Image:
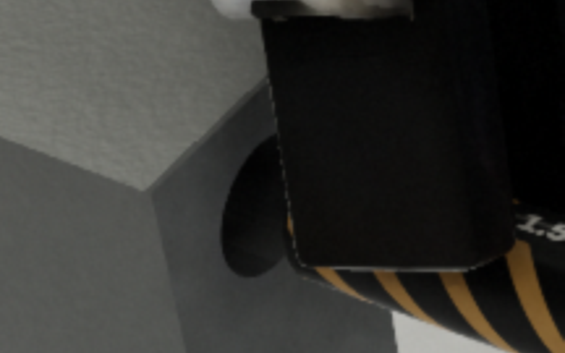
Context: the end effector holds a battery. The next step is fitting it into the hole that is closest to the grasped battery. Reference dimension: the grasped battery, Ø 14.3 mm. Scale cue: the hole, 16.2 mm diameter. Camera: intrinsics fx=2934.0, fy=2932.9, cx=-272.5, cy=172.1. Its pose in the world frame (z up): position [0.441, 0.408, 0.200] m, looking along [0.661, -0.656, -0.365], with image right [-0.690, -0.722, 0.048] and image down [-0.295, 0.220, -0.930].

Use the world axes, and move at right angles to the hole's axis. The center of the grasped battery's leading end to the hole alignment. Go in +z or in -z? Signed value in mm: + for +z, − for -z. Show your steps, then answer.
Move down in the image ≈ 1.4 mm, along [0.00, 0.42, -0.91]
Move away from the camera ≈ 2.9 mm, along [0.00, -0.91, -0.42]
z: 1.4 × -0.91 + 2.9 × -0.42 = -2.5 mm
Answer: -2.5

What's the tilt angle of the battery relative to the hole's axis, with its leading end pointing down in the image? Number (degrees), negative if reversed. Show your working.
Leading end at [320, 210]
20 mm back along its center line: [490, 268]
If it were straight, that would be at [488, 271]
The difference has a component of 3.9 px up in the image
At about 10.22 px/mm, that's 3.9 / 10.22 = 0.4 mm
Its tail end leans asin(0.4 / 20) = 1° that way, so its leading end points down in the image
Answer: 1

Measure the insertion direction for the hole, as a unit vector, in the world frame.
[1.00, 0.00, 0.00]

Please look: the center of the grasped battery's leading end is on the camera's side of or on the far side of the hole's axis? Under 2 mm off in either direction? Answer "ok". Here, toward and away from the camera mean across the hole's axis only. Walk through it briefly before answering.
Leading end at [320, 210], hole at [268, 204]
Gap along the axis ≈ 7.7 mm
Pushed straight in, it lands at [259, 187]
Its miss has a component of 14.7 px towards the camera
Scale that way ≈ 5.08 px/mm
Offset = 14.7 / 5.08 = 2.9 mm
Answer: Camera's side

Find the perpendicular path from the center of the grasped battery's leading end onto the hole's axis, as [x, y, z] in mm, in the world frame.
[0.0, -2.1, -2.4]

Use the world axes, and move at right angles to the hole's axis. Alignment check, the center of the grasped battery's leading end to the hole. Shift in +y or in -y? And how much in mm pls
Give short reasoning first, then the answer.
Move down in the image ≈ 1.4 mm, along [0.00, 0.42, -0.91]
Move away from the camera ≈ 2.9 mm, along [0.00, -0.91, -0.42]
y: 1.4 × 0.42 + 2.9 × -0.91 = -2.1 mm
Answer: -y, 2.1 mm
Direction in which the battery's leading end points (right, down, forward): [-0.70, -0.28, 0.66]
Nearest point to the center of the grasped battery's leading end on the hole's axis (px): [329, 227]
